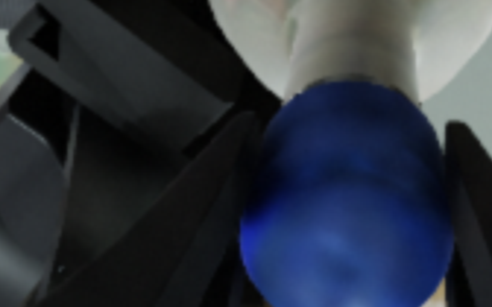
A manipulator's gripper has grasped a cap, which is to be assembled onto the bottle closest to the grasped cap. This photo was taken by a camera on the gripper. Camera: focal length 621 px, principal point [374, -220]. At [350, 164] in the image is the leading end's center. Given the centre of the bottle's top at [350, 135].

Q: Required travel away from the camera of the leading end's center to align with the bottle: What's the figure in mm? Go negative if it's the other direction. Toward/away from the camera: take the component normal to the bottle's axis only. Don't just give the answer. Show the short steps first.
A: Leading end at [350, 164], bottle at [350, 135]
Gap along the axis ≈ 7.9 mm
Pushed straight on, it lands at [352, 124]
Its miss has a component of 10.8 px toward the camera
Scale that way ≈ 4.99 px/mm
Offset = 10.8 / 4.99 = 2.2 mm
Final answer: 2.2
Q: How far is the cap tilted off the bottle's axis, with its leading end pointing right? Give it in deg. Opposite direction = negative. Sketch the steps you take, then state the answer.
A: Leading end at [350, 164]
10 mm back along its center line: [347, 219]
If it were straight, that would be at [348, 226]
The difference has a component of 1.2 px left
At about 7.27 px/mm, that's 1.2 / 7.27 = 0.2 mm
Its back end leans asin(0.2 / 10) = 1° that way, so its leading end points right
Final answer: 1
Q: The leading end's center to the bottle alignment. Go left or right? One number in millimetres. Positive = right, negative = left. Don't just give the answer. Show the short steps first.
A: Leading end at [350, 164], bottle at [350, 135]
Gap along the axis ≈ 7.9 mm
Pushed straight on, it lands at [352, 124]
Its miss has a component of 1.5 px right
Scale that way ≈ 6.03 px/mm
Offset = 1.5 / 6.03 = 0.2 mm
Final answer: -0.2
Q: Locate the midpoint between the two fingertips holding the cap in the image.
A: [351, 150]
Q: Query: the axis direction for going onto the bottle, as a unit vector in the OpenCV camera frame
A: [0.00, -0.25, 0.97]
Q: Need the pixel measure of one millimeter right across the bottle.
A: 6.0
